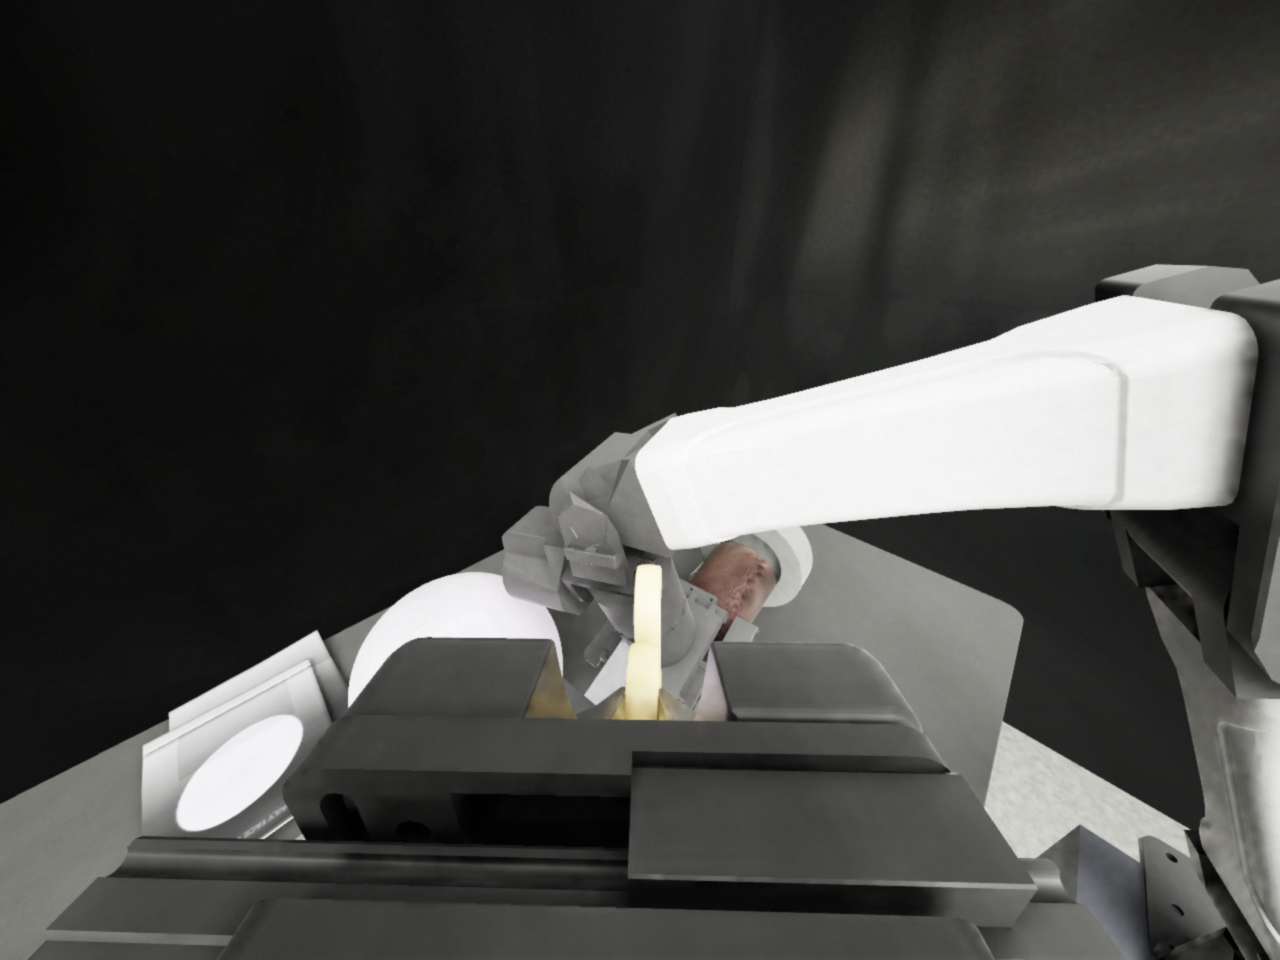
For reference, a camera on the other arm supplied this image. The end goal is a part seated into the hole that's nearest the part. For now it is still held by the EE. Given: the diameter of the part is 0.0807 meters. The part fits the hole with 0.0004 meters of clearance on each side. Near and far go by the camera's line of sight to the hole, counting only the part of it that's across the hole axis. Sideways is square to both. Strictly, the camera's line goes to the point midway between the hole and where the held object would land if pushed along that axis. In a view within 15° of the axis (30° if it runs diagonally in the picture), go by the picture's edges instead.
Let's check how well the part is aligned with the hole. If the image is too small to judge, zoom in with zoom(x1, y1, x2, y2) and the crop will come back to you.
zoom(690, 500, 810, 620)
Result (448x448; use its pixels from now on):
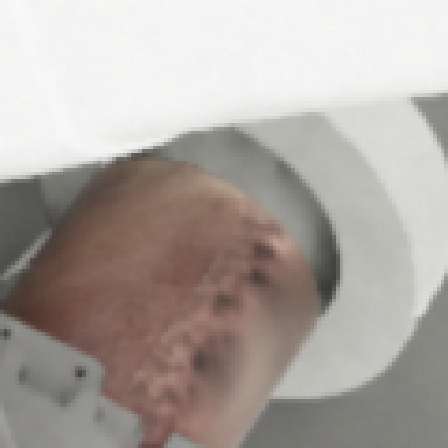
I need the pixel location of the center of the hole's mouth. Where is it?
(212, 229)
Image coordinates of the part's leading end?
(194, 258)
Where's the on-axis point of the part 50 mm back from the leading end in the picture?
(118, 369)
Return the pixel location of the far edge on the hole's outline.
(157, 298)
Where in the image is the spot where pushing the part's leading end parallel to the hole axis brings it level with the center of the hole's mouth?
(211, 237)
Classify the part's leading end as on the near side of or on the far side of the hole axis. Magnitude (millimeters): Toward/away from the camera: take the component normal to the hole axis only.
far side, 3 mm
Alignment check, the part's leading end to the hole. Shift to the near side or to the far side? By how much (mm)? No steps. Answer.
near side, 3 mm
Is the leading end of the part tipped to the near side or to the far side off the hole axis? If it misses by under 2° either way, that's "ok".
near side
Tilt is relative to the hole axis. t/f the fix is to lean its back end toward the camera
true
